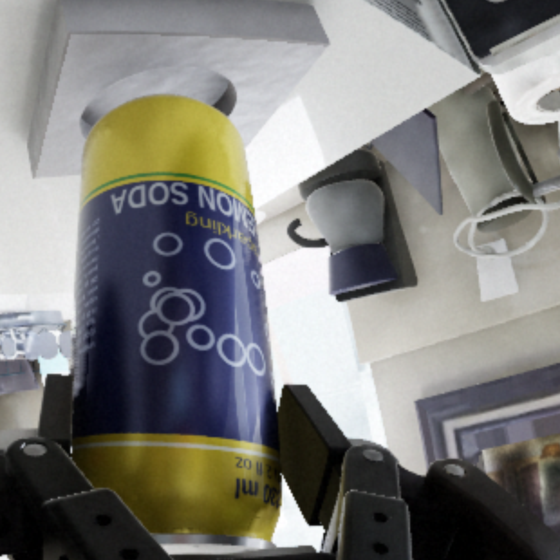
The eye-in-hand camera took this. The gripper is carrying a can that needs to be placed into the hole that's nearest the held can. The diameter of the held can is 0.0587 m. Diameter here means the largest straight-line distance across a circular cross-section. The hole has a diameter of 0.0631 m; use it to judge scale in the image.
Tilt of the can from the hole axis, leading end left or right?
Right
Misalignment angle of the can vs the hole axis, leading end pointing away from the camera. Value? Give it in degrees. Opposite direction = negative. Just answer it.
+18
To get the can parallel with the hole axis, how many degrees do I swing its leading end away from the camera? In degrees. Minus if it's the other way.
-18
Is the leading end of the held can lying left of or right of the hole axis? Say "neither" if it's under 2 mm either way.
neither
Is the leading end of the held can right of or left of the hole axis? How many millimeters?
Left, 1 mm
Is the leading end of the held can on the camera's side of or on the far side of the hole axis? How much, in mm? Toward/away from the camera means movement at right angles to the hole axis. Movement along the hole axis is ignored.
Camera's side, 10 mm
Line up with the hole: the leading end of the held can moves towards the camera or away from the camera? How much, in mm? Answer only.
Away, 10 mm
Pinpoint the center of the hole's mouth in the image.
[159, 113]
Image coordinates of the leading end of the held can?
[163, 144]
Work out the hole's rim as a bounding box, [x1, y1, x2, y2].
[79, 66, 236, 153]
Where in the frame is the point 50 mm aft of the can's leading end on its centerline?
[168, 254]
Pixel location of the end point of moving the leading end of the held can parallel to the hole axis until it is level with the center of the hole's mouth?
[152, 102]
